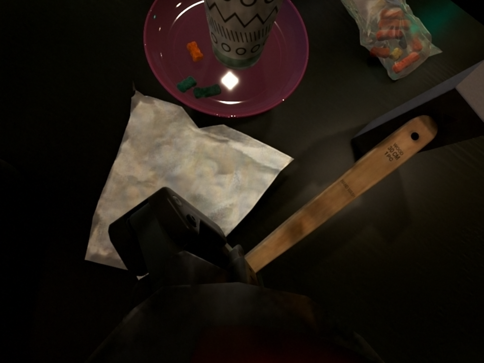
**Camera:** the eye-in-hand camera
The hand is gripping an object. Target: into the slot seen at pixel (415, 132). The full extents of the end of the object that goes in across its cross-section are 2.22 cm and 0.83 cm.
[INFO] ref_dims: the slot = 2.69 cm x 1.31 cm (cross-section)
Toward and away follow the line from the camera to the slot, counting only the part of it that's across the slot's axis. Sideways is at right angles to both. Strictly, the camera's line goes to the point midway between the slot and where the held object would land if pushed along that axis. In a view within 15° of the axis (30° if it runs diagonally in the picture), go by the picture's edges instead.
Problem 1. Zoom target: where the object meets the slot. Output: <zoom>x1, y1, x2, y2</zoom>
<zoom>294, 20, 484, 210</zoom>
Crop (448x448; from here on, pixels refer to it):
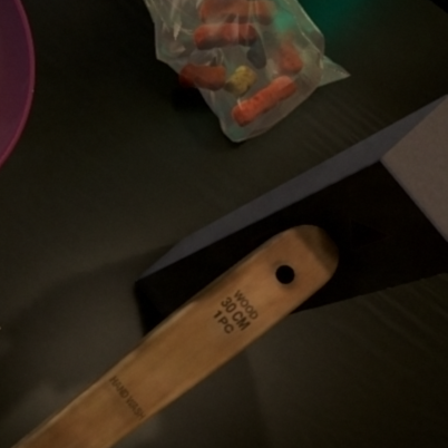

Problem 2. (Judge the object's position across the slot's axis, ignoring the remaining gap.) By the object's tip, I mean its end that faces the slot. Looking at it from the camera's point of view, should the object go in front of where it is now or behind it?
behind

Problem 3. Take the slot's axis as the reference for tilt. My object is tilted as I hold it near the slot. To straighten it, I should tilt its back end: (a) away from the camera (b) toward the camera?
b

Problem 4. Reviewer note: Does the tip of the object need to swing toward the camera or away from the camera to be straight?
The tip needs to swing 4° away from the camera.
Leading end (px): [322, 240]
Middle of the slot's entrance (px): [285, 264]
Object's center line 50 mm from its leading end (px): [214, 326]
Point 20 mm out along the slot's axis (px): [251, 295]
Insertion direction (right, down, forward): [0.77, -0.62, 0.18]
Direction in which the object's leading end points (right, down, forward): [0.80, -0.60, 0.09]
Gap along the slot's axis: 3.5 mm
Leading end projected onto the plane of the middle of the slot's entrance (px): [328, 234]
